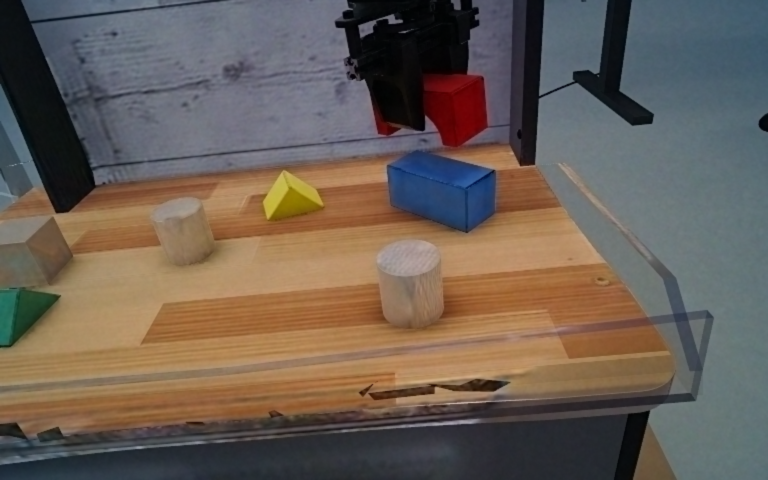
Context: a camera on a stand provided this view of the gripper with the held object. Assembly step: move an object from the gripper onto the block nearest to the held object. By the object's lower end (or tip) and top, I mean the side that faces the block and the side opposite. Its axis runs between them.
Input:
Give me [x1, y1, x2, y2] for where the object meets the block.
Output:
[340, 20, 530, 210]
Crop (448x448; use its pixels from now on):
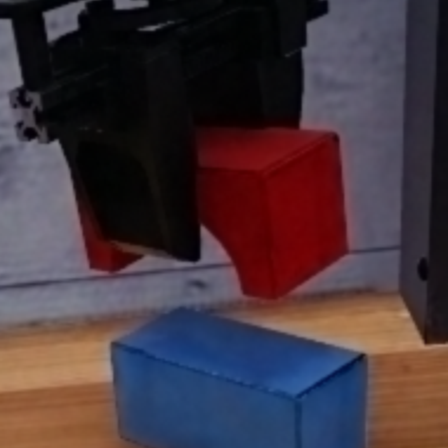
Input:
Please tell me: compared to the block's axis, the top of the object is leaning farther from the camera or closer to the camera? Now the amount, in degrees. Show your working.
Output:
Lower end at (214, 261)
20 mm back along its center line: (202, 182)
If it were straight, that would be at (209, 181)
The difference has a component of 0.4 px closer to the camera
At about 1.23 px/mm, that's 0.4 / 1.23 = 0.3 mm
Its top leans asin(0.3 / 20) = 1° that way, so its lower end points farther from the camera
=> 1° closer
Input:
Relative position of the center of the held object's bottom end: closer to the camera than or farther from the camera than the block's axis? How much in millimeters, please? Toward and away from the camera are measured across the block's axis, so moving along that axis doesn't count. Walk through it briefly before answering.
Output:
Lower end at (214, 261), block at (234, 346)
Gap along the axis ≈ 19.4 mm
Pushed straight on, it lands at (218, 334)
Its miss has a component of 13.7 px farther from the camera
Scale that way ≈ 1.6 px/mm
Offset = 13.7 / 1.6 = 8.6 mm
=> 8.6 mm farther
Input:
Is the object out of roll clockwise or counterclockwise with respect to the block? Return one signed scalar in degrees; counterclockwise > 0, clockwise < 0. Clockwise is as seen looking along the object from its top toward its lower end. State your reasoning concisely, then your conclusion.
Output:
Across its lower end, its midline runs from (125, 248) to (315, 277)
Matched to the block, that would run from (126, 248) to (314, 277)
So it's rolled about 0°
=> 0
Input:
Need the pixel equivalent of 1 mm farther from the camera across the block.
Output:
1.6
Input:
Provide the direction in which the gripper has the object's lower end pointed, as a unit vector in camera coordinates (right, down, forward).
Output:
[0.19, 0.83, 0.53]
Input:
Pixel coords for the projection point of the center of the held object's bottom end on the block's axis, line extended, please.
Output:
(230, 272)
